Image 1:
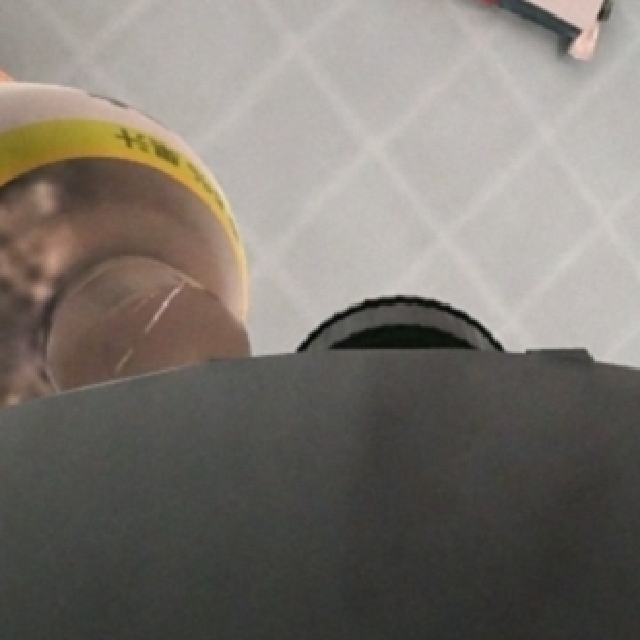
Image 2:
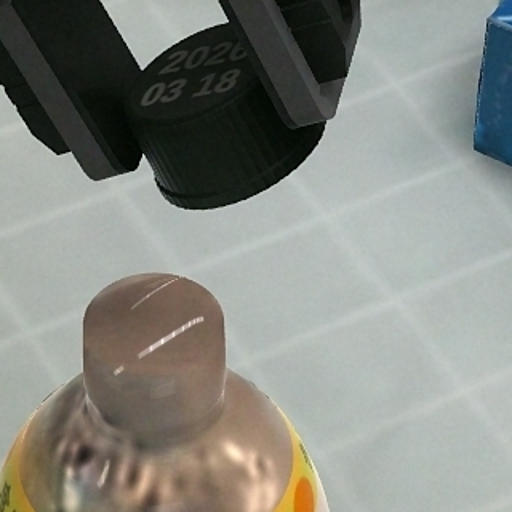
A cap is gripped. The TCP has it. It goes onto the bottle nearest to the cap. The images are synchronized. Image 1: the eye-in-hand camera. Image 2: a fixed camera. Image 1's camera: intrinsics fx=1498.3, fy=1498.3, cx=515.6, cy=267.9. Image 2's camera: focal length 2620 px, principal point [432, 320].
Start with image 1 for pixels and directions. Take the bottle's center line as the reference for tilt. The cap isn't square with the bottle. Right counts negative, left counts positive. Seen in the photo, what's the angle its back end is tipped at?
26.8°

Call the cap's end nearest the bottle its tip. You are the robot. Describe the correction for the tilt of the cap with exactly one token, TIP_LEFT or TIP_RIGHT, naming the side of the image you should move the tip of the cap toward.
TIP_LEFT

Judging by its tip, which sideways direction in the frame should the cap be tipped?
Left

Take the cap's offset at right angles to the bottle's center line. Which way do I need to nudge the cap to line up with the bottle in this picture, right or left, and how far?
Left, 15.4 mm

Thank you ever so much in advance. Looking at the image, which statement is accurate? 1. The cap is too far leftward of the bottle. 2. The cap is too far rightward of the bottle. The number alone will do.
2

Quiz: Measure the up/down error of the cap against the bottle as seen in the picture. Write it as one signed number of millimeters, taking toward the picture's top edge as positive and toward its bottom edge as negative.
+2.8 mm

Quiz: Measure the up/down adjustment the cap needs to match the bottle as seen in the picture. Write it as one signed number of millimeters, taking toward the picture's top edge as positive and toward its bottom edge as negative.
-2.8 mm

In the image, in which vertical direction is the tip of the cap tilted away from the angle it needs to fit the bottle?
Down

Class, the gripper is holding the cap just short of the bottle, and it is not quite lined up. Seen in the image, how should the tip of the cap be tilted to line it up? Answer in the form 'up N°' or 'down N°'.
up 5.7°
